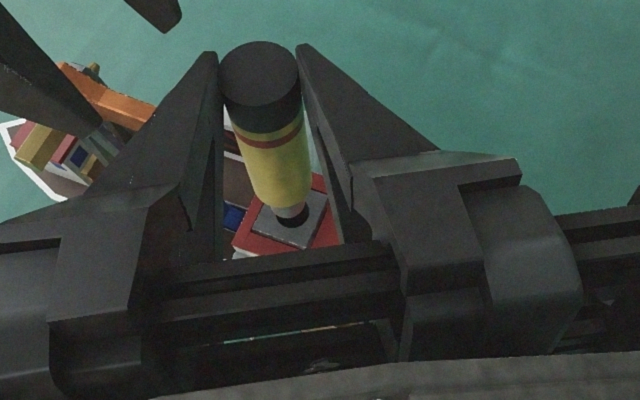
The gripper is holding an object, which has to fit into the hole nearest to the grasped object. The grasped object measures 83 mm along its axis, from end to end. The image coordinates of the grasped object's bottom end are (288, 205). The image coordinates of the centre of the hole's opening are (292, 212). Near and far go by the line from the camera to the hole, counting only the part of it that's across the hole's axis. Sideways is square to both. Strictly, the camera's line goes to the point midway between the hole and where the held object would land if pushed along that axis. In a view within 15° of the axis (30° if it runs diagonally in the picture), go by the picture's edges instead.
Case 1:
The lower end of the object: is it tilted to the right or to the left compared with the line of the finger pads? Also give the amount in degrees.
Right, 2°
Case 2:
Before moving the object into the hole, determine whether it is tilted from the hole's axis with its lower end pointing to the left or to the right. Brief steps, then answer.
Lower end at (288, 205)
50 mm back along its center line: (272, 138)
If it were straight, that would be at (260, 141)
The difference has a component of 12.4 px to the right
At about 3.11 px/mm, that's 12.4 / 3.11 = 4.0 mm
Its upper end leans asin(4.0 / 50) = 5° that way, so its lower end points to the left
Answer: Left
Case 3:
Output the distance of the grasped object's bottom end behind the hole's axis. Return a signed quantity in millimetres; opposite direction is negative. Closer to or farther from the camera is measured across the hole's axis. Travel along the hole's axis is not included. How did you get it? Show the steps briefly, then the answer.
Lower end at (288, 205), hole at (292, 212)
Gap along the axis ≈ 13.6 mm
Pushed straight in, it lands at (293, 218)
Its miss has a component of 5.7 px toward the viewer
Scale that way ≈ 2.1 px/mm
Offset = 5.7 / 2.1 = 2.7 mm
Answer: -2.7
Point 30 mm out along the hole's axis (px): (279, 181)
